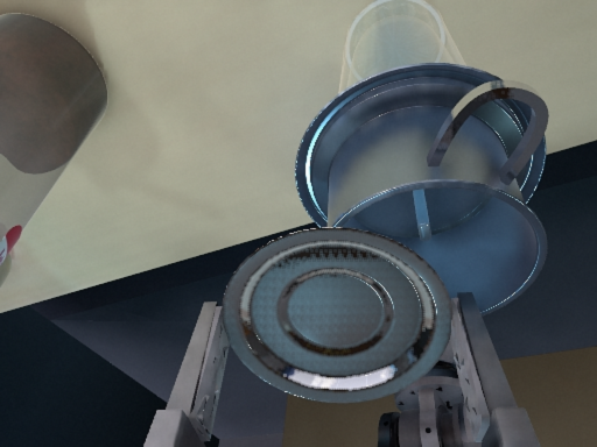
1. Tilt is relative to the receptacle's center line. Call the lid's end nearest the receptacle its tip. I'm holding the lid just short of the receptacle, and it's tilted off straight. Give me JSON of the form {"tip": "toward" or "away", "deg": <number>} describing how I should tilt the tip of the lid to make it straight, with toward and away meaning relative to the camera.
{"tip": "toward", "deg": 14.3}
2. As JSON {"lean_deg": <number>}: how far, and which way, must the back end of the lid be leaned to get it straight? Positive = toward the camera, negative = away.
{"lean_deg": -14.3}
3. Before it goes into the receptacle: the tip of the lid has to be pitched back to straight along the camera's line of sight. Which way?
Toward the lens
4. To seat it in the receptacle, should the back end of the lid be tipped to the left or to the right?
left
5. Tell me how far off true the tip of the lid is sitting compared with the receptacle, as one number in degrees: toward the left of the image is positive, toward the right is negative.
2.0°
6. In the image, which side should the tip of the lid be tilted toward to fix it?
Right
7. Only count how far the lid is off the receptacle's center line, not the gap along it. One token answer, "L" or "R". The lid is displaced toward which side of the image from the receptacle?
L
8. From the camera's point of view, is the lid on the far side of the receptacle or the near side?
The far side
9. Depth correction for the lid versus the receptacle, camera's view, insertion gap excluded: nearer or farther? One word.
nearer
